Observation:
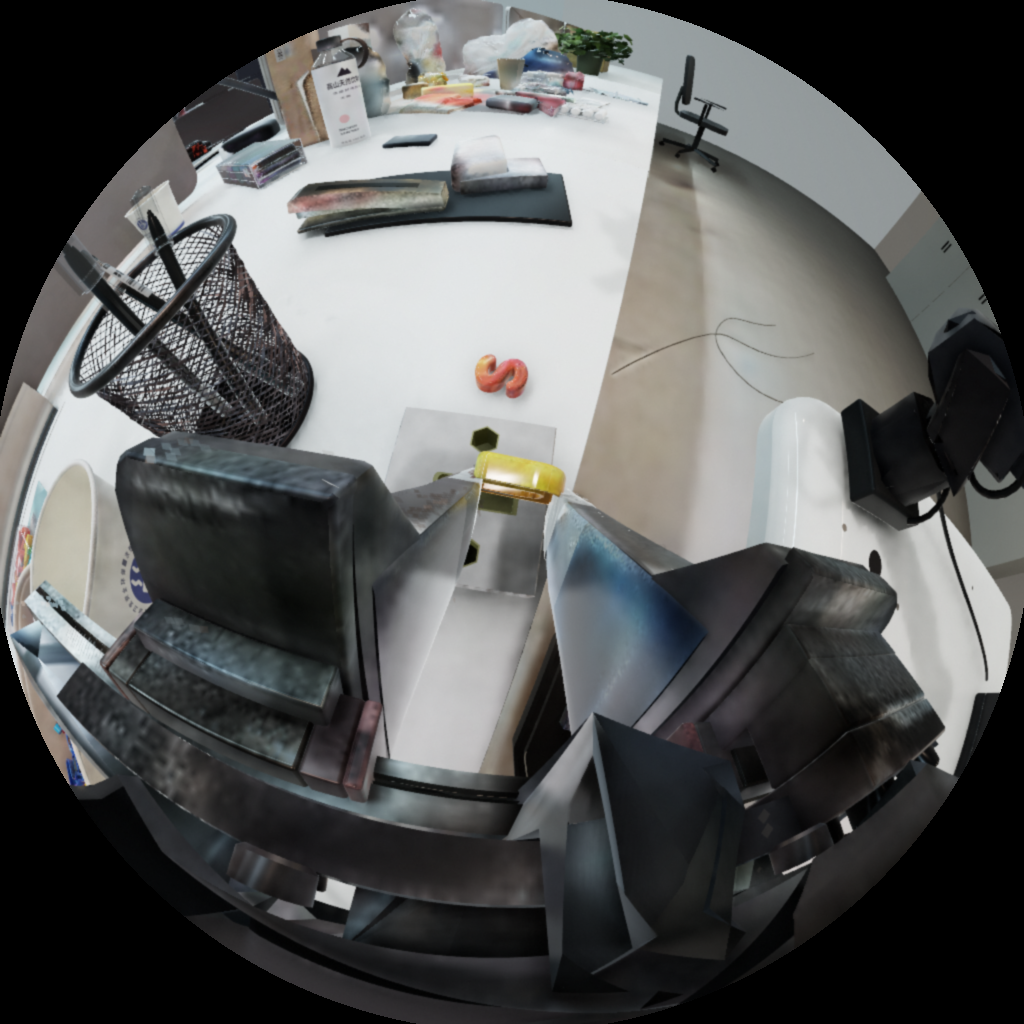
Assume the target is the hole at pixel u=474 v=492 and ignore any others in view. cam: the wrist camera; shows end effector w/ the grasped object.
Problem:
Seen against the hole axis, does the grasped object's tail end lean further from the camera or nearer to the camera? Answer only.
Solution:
nearer
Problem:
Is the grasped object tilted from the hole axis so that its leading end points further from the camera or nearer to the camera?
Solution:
further
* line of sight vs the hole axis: 18 degrees
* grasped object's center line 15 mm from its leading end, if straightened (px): (518, 467)
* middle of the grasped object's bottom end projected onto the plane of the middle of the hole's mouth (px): (512, 501)
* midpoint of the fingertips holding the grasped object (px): (514, 495)
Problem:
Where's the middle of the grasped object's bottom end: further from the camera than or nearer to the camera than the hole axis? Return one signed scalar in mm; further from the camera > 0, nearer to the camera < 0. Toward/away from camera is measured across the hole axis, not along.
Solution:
-3.3
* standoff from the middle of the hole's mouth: 16.2 mm
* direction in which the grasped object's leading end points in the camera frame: [-0.11, 0.11, 0.99]
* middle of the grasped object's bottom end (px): (514, 486)
